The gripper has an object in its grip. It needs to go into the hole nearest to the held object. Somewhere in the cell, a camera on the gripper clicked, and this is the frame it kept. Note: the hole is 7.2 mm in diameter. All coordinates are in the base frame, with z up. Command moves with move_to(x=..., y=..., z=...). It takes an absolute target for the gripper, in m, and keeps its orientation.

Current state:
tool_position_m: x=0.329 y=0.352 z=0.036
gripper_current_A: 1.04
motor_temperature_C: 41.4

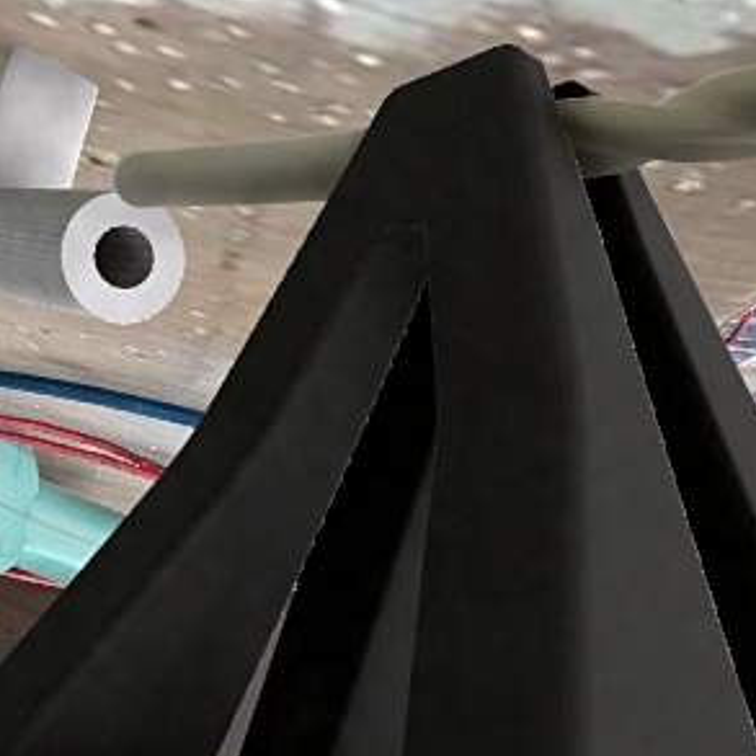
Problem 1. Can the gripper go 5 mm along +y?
move_to(x=0.329, y=0.357, z=0.036)
